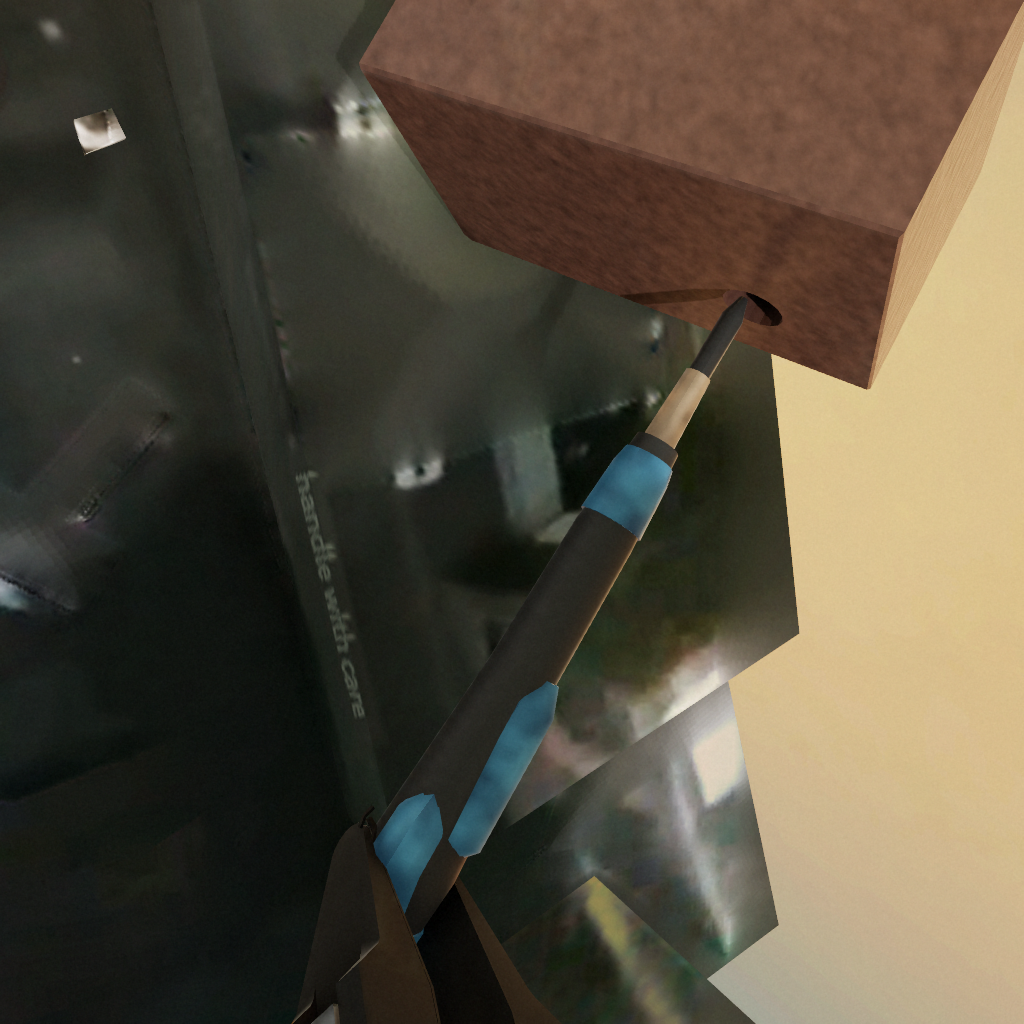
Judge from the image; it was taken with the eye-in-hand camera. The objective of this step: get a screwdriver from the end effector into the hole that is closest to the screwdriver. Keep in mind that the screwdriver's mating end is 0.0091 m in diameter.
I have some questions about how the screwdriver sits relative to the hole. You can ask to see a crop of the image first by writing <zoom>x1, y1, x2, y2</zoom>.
<zoom>660, 200, 920, 460</zoom>
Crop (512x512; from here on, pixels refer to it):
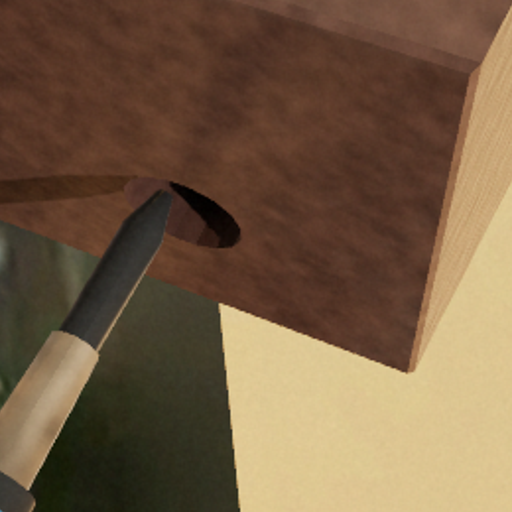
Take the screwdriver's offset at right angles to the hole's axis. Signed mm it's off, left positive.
2.1 mm
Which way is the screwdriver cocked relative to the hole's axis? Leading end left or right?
Right
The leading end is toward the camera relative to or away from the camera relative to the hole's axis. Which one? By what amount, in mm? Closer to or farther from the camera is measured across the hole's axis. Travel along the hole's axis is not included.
6.2 mm toward
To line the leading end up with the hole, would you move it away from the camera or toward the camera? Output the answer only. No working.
Away
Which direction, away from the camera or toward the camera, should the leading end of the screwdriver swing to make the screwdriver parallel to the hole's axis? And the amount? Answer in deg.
1 degree toward
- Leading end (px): (165, 194)
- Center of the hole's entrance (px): (181, 213)
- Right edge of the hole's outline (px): (240, 241)
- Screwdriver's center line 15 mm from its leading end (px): (80, 336)
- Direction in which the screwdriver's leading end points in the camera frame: [0.52, -0.85, 0.09]
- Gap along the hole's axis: 1.7 mm
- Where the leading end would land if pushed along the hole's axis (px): (173, 178)
